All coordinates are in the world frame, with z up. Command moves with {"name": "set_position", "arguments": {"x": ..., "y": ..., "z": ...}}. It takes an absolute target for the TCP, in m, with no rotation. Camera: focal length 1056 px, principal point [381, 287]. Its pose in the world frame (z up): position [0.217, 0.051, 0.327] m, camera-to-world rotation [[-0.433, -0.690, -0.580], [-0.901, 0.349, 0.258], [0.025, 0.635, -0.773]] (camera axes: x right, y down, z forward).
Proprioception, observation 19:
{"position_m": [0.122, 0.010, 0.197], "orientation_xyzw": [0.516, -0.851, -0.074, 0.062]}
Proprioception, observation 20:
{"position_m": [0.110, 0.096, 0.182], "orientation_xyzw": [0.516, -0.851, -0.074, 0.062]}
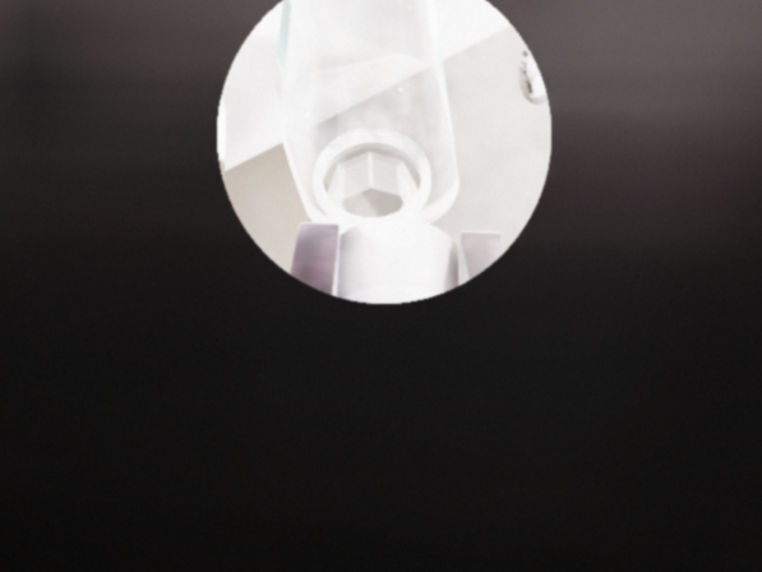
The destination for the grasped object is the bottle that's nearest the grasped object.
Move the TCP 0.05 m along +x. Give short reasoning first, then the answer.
Now at [0.110, 0.096, 0.182]
Move by [0.050, 0.000, 0.000]
x: 0.110 + 0.050 = 0.160
y: 0.096 + 0.000 = 0.096
z: 0.182 + 0.000 = 0.182
Answer: {"name": "set_position", "arguments": {"x": 0.160, "y": 0.096, "z": 0.182}}

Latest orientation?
[0.516, -0.851, -0.074, 0.062]

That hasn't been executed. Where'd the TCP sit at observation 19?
[0.122, 0.010, 0.197]
